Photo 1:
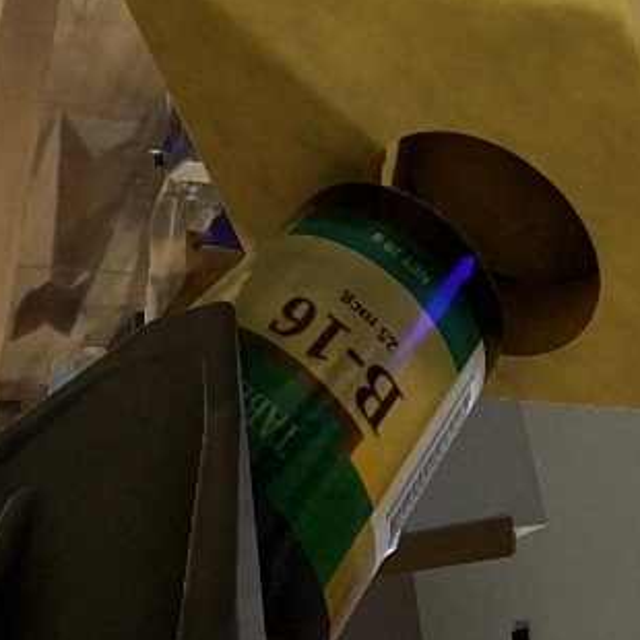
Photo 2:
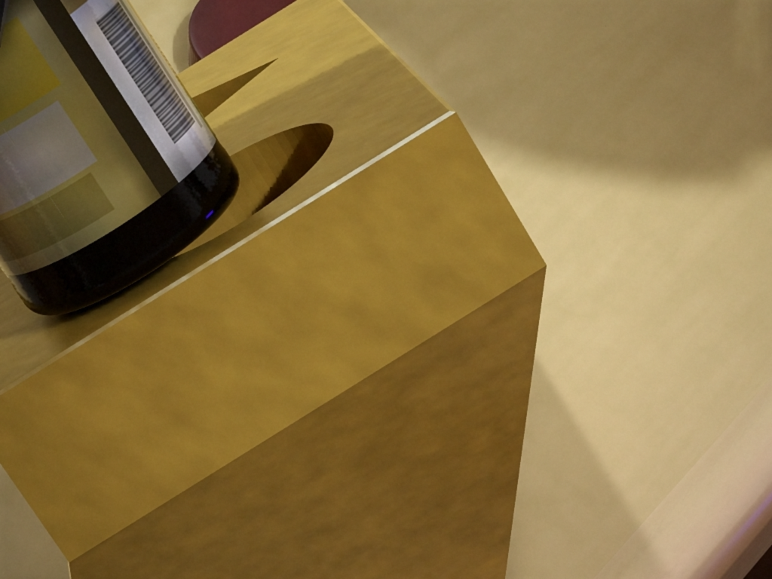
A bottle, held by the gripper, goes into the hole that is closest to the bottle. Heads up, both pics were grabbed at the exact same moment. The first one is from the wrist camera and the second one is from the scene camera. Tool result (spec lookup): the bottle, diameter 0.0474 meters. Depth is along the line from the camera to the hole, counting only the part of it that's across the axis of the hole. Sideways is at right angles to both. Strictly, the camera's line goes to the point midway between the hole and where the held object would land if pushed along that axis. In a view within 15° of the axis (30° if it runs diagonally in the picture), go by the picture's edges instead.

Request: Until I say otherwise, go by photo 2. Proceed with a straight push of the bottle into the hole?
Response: No. Tilt the bottle's rear end 2 degrees to the near side, pivoting on its leading end. Shift the bottle 19 mm right and 5 mm to the far side. Then push it straight in.
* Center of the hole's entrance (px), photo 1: (470, 247)
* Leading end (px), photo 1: (398, 281)
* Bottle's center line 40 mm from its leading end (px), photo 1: (270, 438)
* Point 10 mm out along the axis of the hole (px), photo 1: (446, 283)
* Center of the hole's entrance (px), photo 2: (225, 193)
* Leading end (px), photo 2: (141, 250)
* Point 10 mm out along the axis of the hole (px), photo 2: (197, 150)
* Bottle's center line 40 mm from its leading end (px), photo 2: (23, 73)
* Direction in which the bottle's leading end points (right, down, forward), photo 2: [0.51, 0.81, 0.28]
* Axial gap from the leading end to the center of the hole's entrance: 1 mm
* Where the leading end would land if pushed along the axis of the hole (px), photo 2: (143, 254)
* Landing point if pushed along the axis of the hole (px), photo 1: (400, 278)
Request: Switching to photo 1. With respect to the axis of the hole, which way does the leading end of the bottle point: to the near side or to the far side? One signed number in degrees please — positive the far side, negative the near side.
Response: +1
